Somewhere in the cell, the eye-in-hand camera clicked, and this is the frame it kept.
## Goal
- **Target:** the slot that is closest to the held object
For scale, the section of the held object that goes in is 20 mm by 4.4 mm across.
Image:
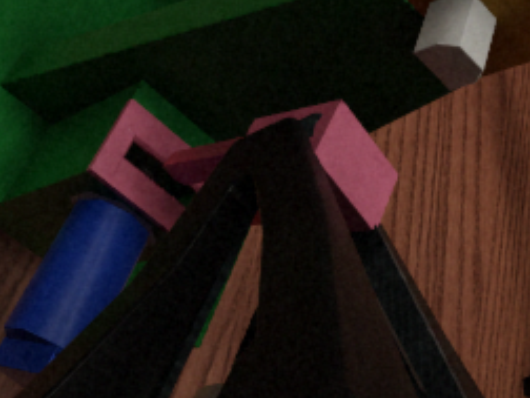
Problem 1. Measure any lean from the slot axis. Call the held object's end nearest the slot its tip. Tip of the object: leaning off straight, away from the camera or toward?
Toward
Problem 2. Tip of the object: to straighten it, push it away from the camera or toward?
Away
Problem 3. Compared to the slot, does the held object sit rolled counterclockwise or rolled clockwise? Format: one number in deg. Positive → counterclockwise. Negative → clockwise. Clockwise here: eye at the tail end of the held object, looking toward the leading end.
-6
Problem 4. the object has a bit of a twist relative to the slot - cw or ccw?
cw
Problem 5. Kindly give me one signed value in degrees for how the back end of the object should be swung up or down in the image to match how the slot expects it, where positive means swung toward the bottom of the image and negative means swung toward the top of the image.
-5°
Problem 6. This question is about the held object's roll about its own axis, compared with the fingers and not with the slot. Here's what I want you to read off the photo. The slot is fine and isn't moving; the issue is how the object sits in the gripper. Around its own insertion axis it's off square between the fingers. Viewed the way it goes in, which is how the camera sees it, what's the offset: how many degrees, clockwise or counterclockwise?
7 degrees clockwise
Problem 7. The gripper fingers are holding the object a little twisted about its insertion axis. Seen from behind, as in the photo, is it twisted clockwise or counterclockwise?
Clockwise
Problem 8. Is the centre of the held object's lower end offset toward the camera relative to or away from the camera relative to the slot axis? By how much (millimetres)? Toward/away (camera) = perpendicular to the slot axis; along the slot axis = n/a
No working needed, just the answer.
Toward, 1.9 mm
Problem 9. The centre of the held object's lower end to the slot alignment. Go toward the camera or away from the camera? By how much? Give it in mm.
Away, 1.9 mm
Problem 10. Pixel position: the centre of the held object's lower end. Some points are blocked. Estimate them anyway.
[191, 191]
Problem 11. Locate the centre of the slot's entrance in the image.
[164, 175]
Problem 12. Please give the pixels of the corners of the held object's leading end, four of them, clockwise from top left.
[168, 154], [221, 214], [214, 228], [159, 167]
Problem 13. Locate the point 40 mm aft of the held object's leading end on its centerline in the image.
[337, 169]
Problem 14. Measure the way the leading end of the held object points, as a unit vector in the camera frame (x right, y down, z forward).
[-0.69, 0.23, 0.69]
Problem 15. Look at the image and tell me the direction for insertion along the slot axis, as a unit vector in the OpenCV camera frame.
[-0.61, 0.30, 0.73]
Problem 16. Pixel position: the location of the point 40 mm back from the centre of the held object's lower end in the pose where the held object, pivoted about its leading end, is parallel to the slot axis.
[320, 155]
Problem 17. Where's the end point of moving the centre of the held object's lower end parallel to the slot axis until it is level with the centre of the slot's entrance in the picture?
[164, 199]
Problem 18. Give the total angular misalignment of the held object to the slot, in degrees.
7°
